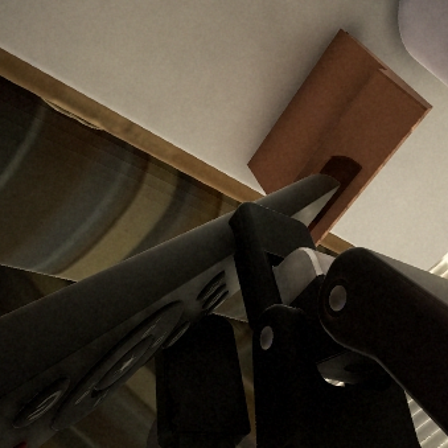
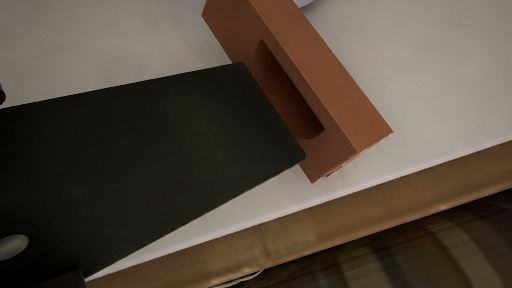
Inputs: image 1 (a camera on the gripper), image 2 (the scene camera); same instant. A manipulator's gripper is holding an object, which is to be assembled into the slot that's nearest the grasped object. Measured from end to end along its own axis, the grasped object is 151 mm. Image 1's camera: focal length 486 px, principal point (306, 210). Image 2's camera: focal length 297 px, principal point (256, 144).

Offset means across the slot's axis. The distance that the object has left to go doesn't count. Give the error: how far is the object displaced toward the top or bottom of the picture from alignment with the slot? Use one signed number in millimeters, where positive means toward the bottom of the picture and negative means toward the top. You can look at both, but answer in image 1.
+4.7 mm
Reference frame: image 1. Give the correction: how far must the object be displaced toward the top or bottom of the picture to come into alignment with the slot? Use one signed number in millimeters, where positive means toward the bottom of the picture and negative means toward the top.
-4.7 mm
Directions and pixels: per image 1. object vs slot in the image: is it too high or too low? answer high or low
low
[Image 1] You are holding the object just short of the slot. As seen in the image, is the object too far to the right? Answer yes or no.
No
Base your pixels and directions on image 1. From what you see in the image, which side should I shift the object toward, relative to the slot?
The right
